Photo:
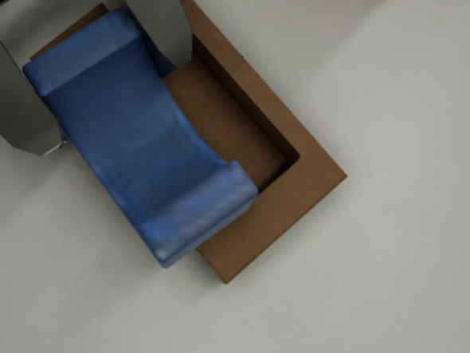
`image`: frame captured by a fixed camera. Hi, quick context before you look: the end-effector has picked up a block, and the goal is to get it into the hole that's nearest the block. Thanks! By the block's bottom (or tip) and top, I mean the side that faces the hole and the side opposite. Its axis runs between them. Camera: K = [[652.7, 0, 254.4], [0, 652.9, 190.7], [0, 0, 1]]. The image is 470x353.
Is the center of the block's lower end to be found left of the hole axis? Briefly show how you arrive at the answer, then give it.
Bottom at (145, 155), hole at (195, 112)
Gap along the axis ≈ 3.4 mm
Pushed straight in, it lands at (146, 158)
Its miss has a component of 48.6 px left
Scale that way ≈ 3.41 px/mm
Offset = 48.6 / 3.41 = 14.3 mm
Answer: yes
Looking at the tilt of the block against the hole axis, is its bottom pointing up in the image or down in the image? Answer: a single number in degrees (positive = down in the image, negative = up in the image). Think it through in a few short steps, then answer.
Bottom at (145, 155)
20 mm back along its center line: (141, 137)
If it were straight, that would be at (141, 142)
The difference has a component of 4.4 px up in the image
At about 3.81 px/mm, that's 4.4 / 3.81 = 1.2 mm
Its top leans asin(1.2 / 20) = 3° that way, so its bottom points down in the image
Answer: +3
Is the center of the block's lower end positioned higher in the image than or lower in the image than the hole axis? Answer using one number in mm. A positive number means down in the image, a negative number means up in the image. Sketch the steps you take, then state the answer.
Bottom at (145, 155), hole at (195, 112)
Gap along the axis ≈ 3.4 mm
Pushed straight in, it lands at (146, 158)
Its miss has a component of 46.5 px down in the image
Scale that way ≈ 3.32 px/mm
Offset = 46.5 / 3.32 = 14.0 mm
Answer: +14.0
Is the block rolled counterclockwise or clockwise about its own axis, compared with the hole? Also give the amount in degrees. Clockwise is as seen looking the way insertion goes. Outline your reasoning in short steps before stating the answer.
Across its bottom, its midline runs from (102, 185) to (187, 127)
Matched to the hole, that would run from (105, 189) to (185, 123)
So it's rolled about 5° clockwise
Answer: 5° clockwise
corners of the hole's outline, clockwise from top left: (87, 67), (167, 4), (302, 156), (224, 224)
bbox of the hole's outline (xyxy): [87, 4, 302, 224]
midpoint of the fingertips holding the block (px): (117, 108)
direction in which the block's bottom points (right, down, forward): [-0.11, 0.18, 0.98]
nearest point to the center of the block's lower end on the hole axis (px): (196, 109)
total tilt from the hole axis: 3°
